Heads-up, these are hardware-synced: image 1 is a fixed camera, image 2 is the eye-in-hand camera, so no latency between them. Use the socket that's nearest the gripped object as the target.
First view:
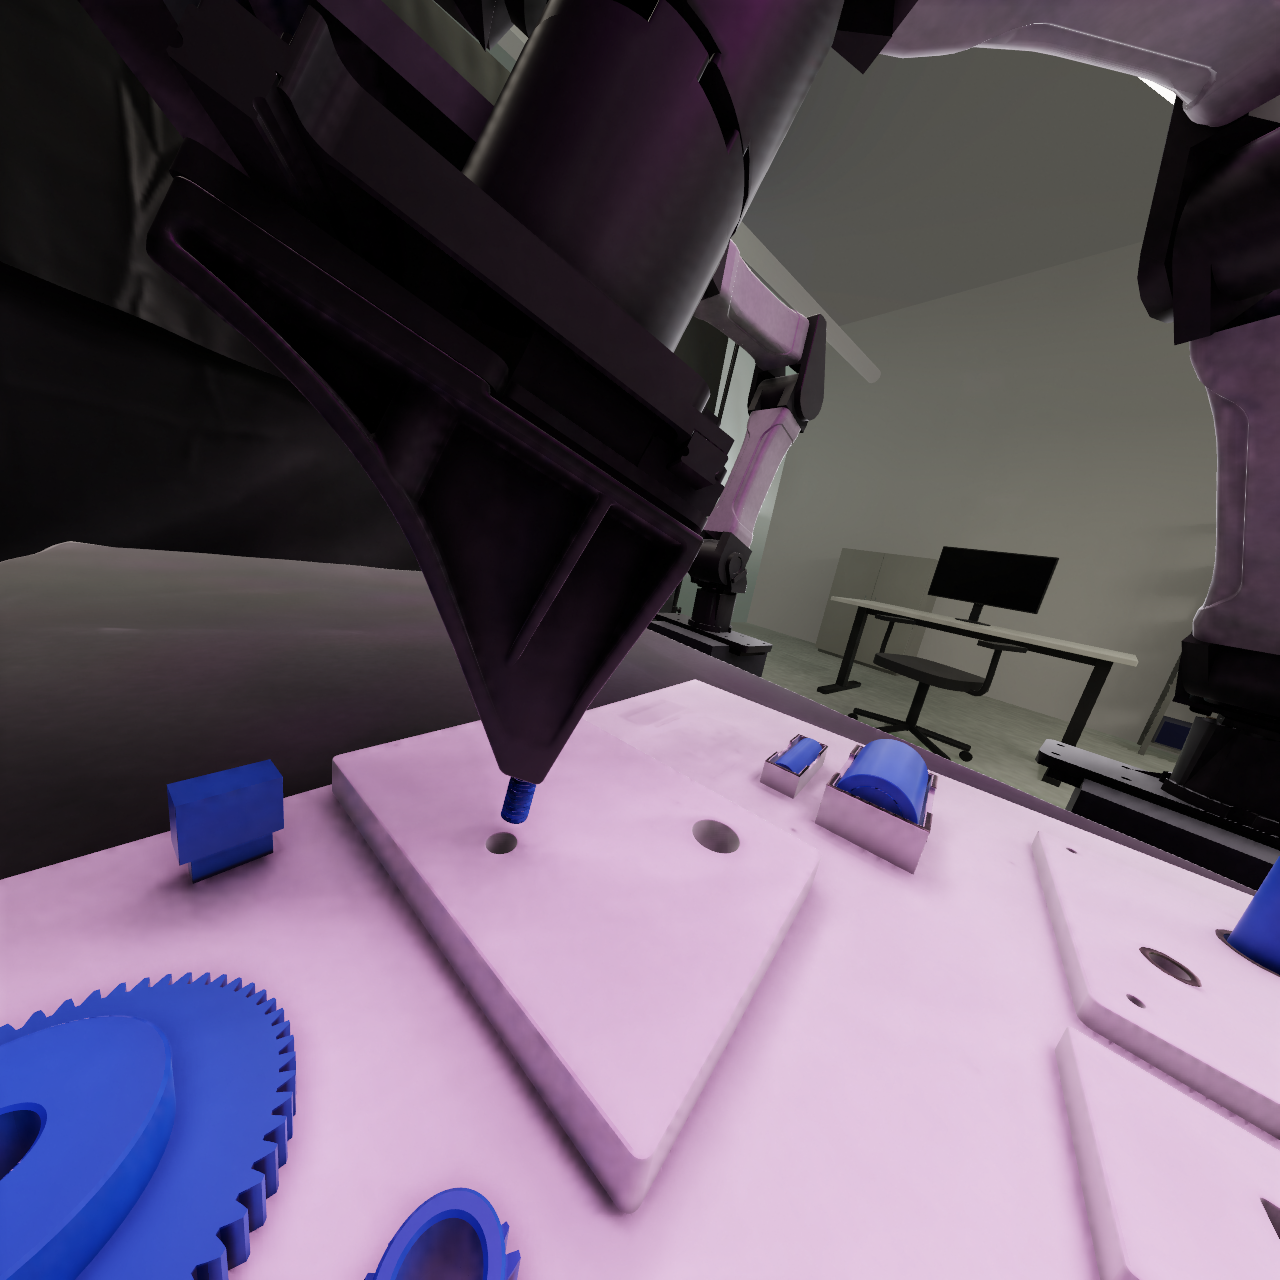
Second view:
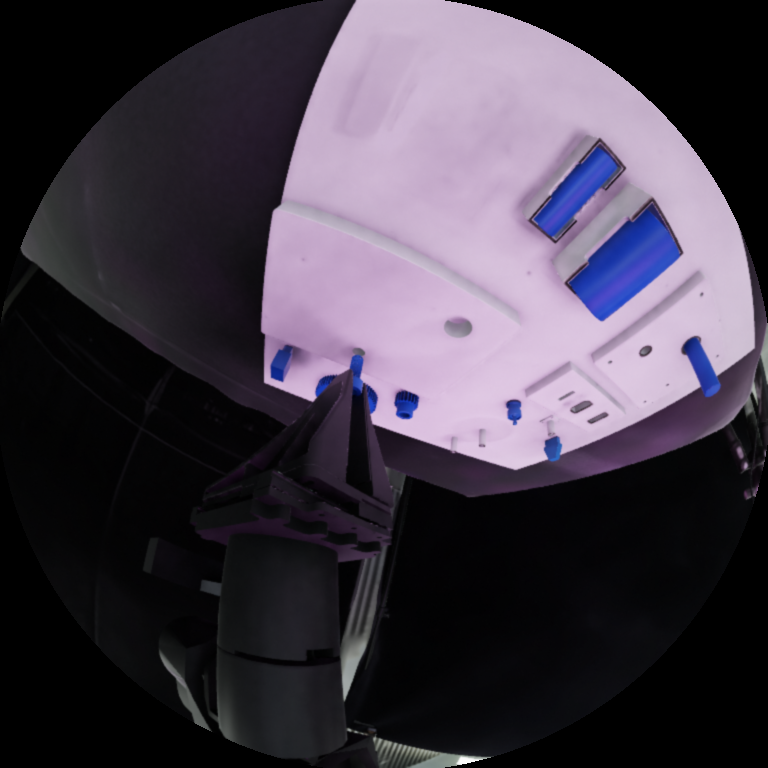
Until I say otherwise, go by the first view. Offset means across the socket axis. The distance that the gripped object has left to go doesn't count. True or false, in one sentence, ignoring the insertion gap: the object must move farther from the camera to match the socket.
False, it must not move farther from the camera.
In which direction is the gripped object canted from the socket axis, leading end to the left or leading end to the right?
left
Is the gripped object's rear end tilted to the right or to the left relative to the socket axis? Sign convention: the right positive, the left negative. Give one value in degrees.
8
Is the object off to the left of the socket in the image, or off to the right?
It's off to the right.
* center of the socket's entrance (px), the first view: [501, 842]
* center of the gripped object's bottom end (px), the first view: [514, 816]
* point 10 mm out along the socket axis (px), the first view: [504, 814]
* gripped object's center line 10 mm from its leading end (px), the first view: [521, 787]
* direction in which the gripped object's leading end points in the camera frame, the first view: [-0.30, 0.94, 0.18]
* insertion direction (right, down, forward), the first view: [-0.17, 0.96, 0.23]
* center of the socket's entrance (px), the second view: [358, 352]
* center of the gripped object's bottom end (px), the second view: [357, 359]
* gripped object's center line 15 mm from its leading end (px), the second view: [354, 375]
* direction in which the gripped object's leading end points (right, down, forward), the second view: [0.08, -0.79, 0.61]
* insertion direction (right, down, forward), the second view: [0.19, -0.82, 0.54]
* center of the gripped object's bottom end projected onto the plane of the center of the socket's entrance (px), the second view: [360, 350]
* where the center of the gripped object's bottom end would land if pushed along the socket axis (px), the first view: [511, 838]
